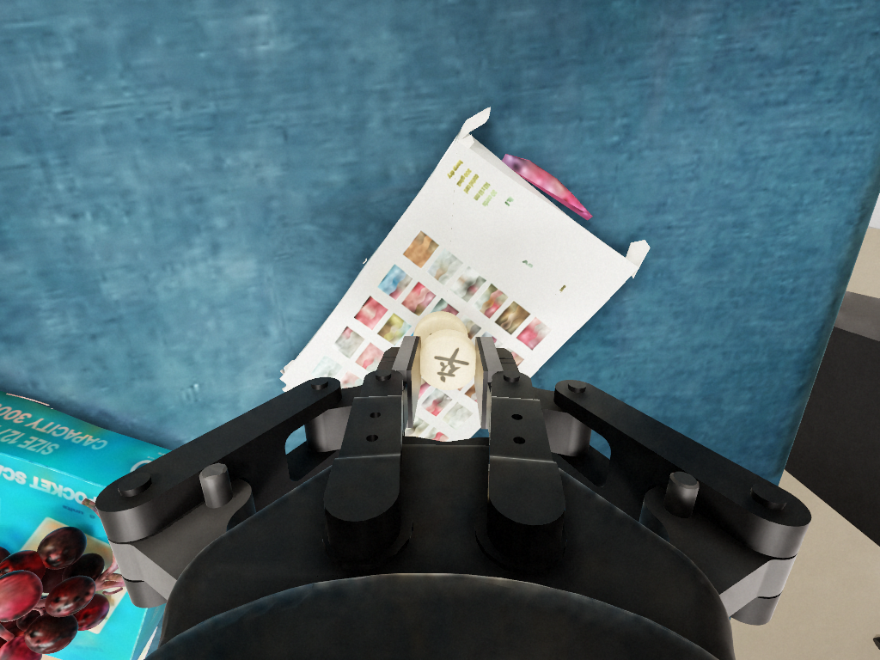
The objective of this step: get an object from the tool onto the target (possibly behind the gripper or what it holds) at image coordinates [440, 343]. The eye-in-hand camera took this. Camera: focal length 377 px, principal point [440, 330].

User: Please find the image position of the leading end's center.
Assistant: [447, 355]
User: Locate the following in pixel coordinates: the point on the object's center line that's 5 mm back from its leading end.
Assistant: [447, 360]
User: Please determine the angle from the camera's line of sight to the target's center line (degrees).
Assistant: 21
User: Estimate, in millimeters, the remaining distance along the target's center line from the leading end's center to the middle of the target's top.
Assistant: 5 mm
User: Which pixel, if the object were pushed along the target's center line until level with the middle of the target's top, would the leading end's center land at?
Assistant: [448, 351]
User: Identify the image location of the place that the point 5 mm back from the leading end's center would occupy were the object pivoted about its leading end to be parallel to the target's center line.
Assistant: [447, 359]
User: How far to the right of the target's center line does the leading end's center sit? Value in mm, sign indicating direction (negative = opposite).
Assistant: 4
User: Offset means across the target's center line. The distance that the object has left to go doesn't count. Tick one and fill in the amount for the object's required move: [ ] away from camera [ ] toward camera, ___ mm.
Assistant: Toward camera, 4 mm
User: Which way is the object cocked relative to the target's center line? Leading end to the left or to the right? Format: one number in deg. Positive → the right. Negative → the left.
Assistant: 0
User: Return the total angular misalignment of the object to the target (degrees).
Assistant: 1
